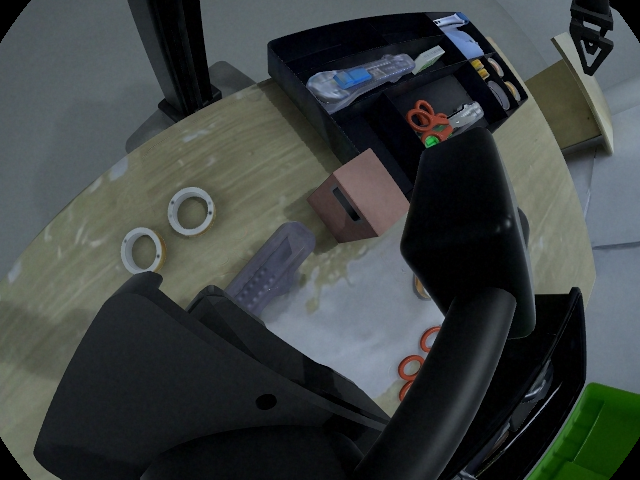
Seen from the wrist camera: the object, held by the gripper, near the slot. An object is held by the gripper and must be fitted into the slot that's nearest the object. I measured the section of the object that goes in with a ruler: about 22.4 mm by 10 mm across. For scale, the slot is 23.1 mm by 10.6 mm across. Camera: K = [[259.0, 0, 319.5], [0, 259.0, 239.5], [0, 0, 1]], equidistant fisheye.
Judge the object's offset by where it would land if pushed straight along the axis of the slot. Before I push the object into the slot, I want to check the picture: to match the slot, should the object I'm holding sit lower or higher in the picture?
lower

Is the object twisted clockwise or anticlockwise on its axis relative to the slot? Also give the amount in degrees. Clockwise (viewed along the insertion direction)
15 degrees clockwise

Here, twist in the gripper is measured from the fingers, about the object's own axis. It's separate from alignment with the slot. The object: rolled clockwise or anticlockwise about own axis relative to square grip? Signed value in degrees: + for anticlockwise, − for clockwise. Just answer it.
-1

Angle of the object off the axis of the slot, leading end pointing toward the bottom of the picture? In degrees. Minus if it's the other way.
-11

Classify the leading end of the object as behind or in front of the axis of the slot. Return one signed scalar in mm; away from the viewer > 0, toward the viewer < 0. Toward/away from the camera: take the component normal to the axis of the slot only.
7

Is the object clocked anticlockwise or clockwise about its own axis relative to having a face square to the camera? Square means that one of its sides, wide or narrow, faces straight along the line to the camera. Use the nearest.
Clockwise

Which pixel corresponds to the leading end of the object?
(305, 228)

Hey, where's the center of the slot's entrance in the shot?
(346, 204)

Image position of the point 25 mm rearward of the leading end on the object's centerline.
(277, 260)

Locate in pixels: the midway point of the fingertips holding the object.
(218, 329)

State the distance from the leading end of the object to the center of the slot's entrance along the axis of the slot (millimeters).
26

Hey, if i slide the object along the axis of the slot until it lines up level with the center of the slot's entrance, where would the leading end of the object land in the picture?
(338, 202)
